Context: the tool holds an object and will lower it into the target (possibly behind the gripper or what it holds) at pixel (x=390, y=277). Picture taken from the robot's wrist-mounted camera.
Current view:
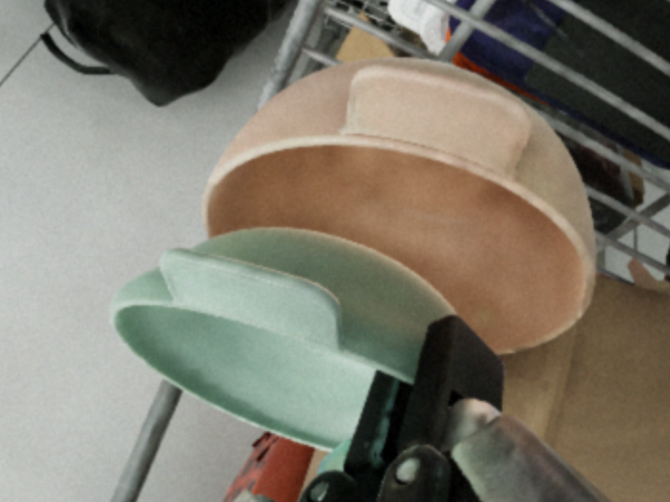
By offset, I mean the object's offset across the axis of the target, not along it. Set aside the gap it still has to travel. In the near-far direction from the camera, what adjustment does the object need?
Move it nearer the camera.

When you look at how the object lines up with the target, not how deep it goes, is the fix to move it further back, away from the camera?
No

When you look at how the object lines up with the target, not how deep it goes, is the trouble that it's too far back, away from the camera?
Yes

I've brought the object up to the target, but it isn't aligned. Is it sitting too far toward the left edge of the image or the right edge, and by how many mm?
The left edge, 15.3 mm

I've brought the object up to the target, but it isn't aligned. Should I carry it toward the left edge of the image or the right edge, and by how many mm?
The right edge, 15.3 mm
